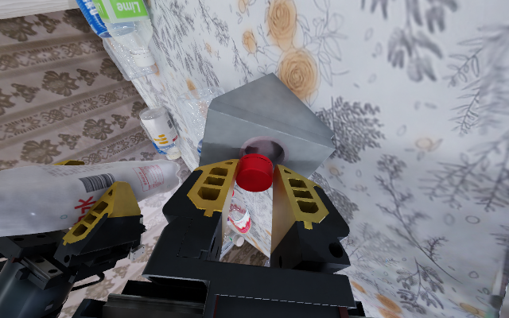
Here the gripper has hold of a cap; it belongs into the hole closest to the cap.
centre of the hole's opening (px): (263, 156)
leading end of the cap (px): (255, 166)
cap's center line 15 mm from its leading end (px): (253, 180)
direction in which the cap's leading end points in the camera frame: [0.10, -0.70, 0.71]
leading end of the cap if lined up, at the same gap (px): (263, 161)
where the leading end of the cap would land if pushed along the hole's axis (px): (255, 161)
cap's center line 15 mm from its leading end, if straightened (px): (254, 180)
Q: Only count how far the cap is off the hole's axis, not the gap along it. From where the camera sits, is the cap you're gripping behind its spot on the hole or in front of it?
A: Behind
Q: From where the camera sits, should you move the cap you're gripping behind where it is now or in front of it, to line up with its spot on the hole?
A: In front
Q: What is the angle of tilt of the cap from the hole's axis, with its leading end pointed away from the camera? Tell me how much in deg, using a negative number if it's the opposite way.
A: 0.4
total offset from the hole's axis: 9.3 mm
